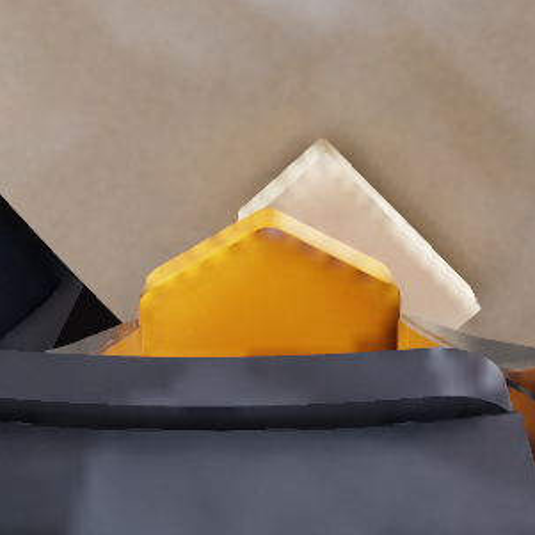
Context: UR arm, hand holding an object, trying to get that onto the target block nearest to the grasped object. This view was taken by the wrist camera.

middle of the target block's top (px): (363, 273)
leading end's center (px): (269, 335)
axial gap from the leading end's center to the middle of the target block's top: 34 mm
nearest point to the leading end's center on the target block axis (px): (382, 339)
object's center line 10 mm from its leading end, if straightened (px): (270, 359)
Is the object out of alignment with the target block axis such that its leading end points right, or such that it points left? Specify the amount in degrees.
1° left
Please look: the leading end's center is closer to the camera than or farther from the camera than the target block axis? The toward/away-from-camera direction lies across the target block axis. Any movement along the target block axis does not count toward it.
closer
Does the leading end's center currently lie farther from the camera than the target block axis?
no
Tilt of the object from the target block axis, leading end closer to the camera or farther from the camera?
farther
